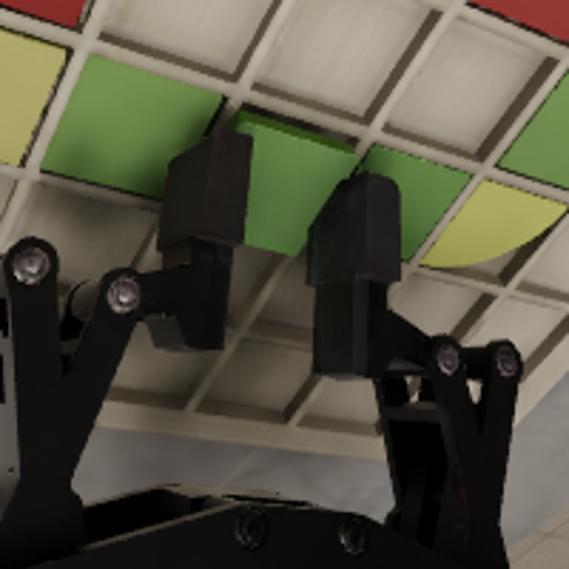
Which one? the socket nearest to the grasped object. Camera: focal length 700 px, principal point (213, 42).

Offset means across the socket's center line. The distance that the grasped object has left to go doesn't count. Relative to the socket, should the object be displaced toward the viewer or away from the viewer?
Away from the viewer
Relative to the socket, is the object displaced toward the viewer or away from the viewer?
Toward the viewer
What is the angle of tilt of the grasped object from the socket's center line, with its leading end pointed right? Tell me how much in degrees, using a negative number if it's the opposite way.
-0.7
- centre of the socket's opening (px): (272, 173)
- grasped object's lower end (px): (265, 180)
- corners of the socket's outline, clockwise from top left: (242, 101), (362, 138), (297, 236), (182, 208)
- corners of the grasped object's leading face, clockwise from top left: (236, 108), (354, 145), (291, 243), (176, 215)
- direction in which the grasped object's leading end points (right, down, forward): [-0.17, -0.47, 0.87]
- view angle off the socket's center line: 42.2°
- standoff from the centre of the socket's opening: 3.5 mm
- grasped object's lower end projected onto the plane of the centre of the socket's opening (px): (261, 168)
